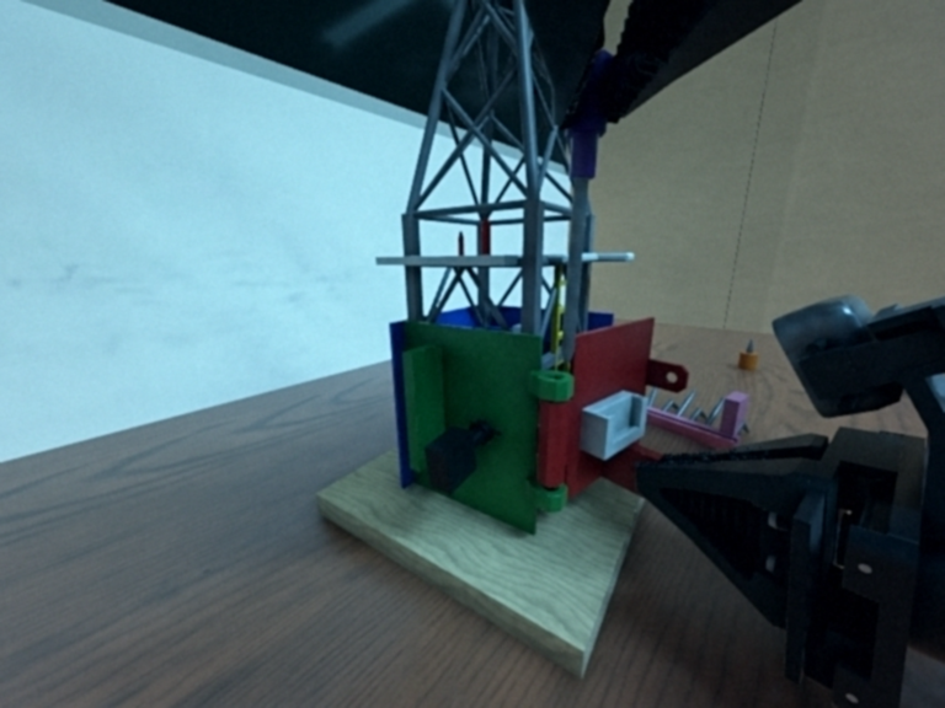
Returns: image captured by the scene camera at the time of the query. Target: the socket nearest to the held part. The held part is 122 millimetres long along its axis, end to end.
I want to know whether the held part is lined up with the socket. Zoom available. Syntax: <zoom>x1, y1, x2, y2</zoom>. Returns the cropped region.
<zoom>520, 290, 650, 420</zoom>
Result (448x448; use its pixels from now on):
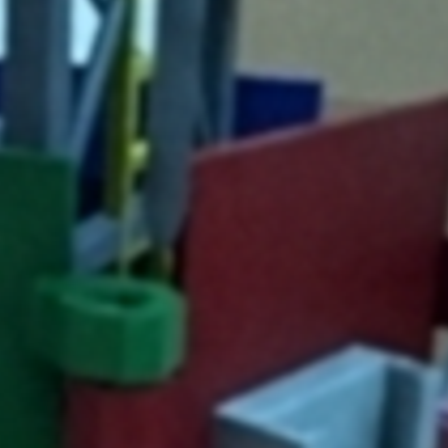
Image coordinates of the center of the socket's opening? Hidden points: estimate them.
(120, 295)
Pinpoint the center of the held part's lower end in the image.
(159, 251)
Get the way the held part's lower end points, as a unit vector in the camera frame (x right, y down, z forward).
[-0.01, 0.96, 0.27]
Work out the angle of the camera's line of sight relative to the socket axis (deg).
72°
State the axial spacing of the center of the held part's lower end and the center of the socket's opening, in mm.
7.8 mm
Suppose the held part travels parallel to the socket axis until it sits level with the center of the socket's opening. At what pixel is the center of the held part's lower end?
(156, 304)
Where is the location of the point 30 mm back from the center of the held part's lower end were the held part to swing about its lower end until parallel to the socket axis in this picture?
(172, 32)
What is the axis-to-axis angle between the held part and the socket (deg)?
1°
